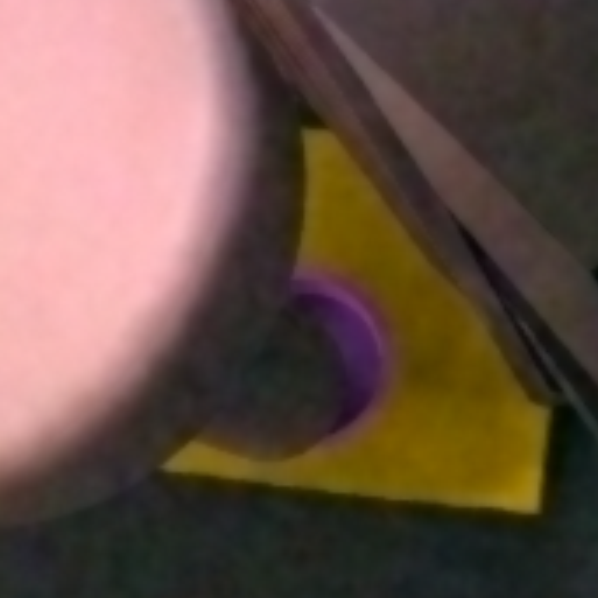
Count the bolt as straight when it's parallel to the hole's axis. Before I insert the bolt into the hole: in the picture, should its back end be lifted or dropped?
Dropped
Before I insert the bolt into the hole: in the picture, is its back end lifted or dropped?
Lifted
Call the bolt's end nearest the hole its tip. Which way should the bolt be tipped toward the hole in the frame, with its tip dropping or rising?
rising
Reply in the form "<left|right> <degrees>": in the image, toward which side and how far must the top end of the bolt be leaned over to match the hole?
right 14
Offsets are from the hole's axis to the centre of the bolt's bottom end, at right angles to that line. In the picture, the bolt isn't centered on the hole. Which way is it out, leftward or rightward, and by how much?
Leftward, 1.8 mm
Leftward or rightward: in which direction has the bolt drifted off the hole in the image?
Leftward
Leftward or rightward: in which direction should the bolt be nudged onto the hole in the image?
Rightward
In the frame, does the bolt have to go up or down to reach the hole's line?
It has to go up in the frame.
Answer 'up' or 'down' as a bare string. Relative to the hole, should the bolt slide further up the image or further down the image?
up
